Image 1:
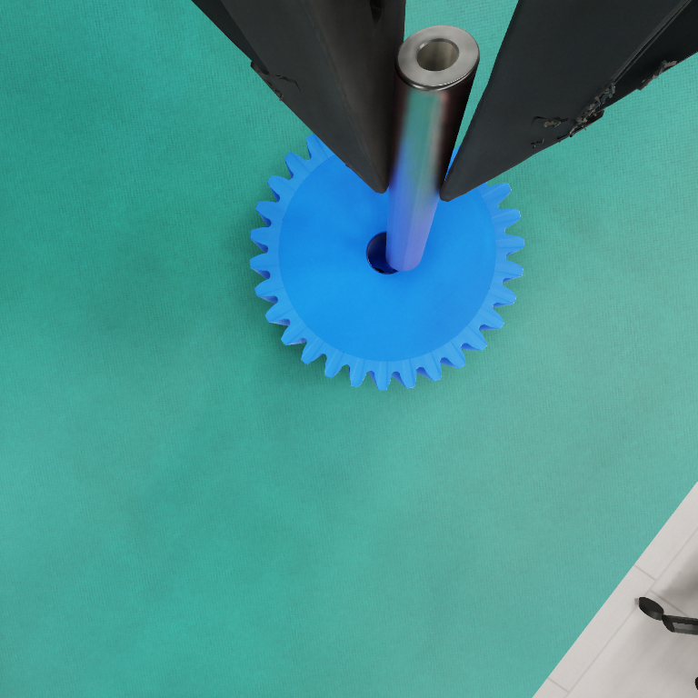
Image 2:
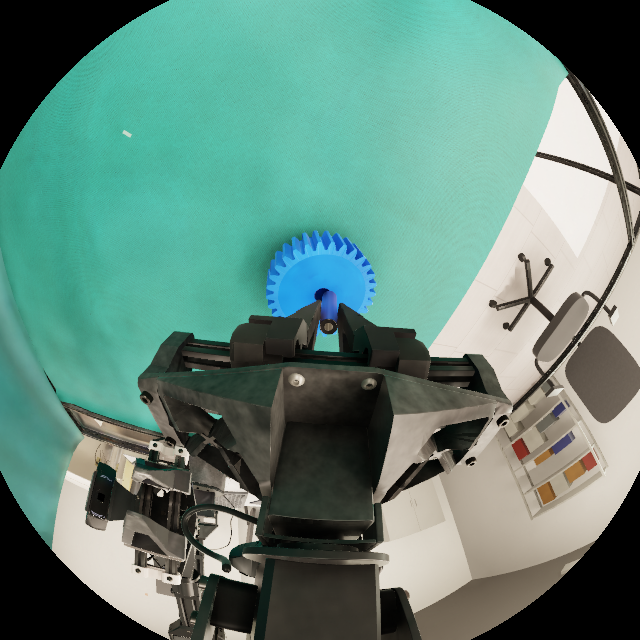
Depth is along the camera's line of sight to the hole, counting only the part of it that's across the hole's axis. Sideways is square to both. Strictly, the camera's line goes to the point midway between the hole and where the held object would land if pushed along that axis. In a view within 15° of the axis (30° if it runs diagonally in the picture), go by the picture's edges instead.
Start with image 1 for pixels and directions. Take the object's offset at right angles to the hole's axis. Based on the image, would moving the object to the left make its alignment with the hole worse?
No
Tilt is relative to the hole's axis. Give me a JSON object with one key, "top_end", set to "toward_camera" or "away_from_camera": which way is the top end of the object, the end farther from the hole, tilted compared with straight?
{"top_end": "away_from_camera"}
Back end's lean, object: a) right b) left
b
